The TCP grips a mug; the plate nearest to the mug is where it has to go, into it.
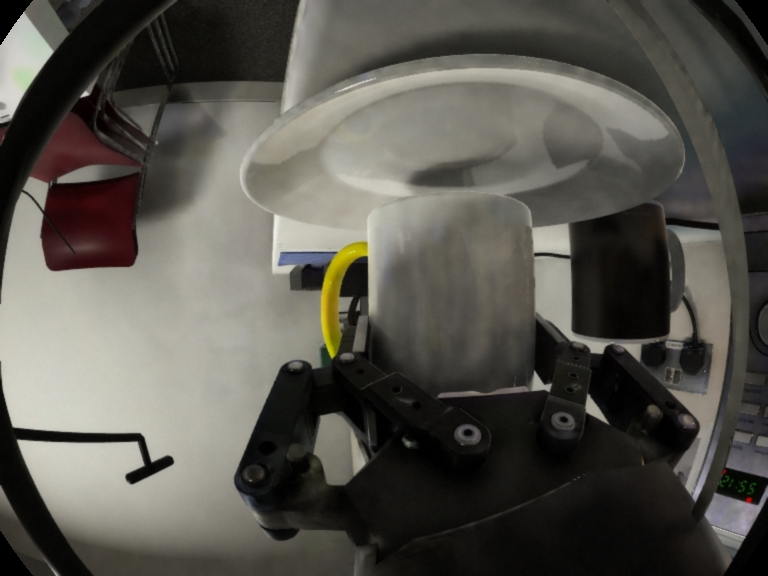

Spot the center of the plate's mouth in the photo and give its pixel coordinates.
x=465, y=199

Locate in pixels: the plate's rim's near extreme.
x=466, y=70

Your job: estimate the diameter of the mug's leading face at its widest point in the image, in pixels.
160

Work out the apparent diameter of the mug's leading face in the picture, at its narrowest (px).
42

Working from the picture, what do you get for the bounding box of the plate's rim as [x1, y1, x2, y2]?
[248, 70, 678, 232]

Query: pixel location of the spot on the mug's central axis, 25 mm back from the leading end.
x=451, y=264

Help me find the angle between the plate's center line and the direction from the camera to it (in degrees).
75

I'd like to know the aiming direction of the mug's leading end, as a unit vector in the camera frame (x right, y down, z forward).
[-0.02, -1.00, 0.02]

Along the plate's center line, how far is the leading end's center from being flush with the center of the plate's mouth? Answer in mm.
3.8 mm

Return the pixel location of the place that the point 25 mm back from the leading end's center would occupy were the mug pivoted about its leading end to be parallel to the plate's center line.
x=451, y=265

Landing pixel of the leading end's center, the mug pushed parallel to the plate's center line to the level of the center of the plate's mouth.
x=448, y=208

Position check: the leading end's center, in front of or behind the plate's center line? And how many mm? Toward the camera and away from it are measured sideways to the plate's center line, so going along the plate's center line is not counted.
14.9 mm behind

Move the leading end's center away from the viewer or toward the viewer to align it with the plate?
toward

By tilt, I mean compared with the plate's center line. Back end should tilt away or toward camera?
away

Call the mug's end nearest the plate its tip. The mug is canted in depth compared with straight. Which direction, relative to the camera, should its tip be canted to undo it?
Toward the camera
